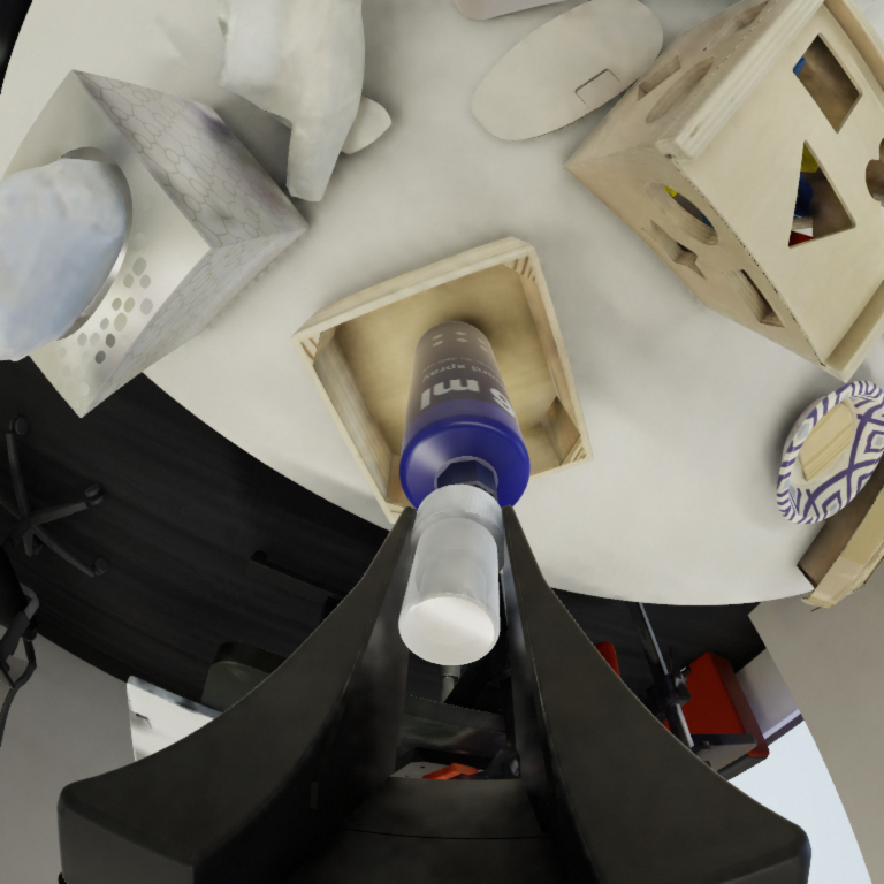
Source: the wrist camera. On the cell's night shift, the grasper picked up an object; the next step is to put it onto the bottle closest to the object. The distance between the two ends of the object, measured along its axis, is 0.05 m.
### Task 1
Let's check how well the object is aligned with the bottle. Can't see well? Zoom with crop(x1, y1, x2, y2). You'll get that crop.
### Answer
crop(290, 360, 710, 780)
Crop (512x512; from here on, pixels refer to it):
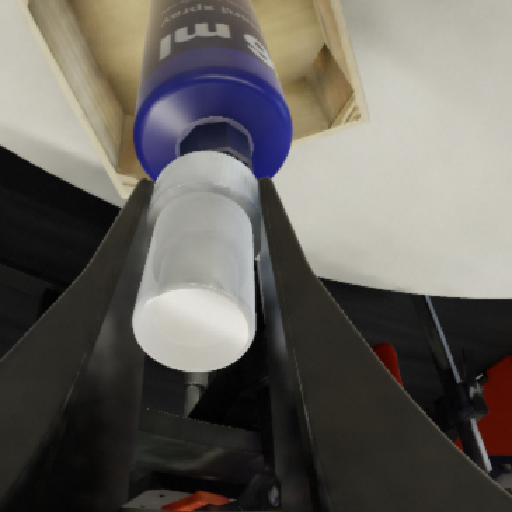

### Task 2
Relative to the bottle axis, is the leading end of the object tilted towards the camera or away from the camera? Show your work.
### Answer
If it were straight, the object would be seen about 40° from end-on
It's seen about 27° from end-on
Its back end leans 40 - 27 = 13° towards the camera, so its leading end points away from the camera
Final answer: away

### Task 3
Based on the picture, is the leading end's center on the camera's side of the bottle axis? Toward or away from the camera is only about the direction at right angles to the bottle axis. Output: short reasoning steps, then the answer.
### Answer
Leading end at (206, 201), bottle at (217, 178)
Gap along the axis ≈ 17.1 mm
Pushed straight on, it lands at (203, 162)
Its miss has a component of 17.4 px towards the camera
Scale that way ≈ 2.86 px/mm
Offset = 17.4 / 2.86 = 6.1 mm
Final answer: yes

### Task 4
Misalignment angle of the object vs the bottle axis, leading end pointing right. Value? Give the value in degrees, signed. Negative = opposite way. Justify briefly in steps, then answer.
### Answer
Leading end at (206, 201)
50 mm back along its center line: (193, 330)
If it were straight, that would be at (218, 369)
The difference has a component of 21.0 px left
At about 5.57 px/mm, that's 21.0 / 5.57 = 3.8 mm
Its back end leans asin(3.8 / 50) = 4° that way, so its leading end points right
Final answer: 4
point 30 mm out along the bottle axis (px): (225, 253)
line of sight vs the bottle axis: 37 deg
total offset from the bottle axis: 6.9 mm
